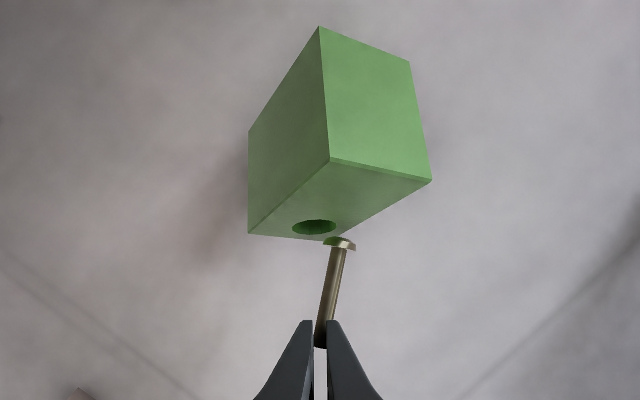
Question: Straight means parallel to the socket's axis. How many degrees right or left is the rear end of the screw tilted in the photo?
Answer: 16.1° left.
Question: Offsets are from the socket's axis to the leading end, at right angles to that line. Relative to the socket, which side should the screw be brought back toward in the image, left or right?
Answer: Left
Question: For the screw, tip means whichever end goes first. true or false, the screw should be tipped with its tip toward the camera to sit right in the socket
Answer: false
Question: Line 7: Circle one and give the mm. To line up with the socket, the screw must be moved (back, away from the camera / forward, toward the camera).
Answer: Forward, toward the camera, 3 mm
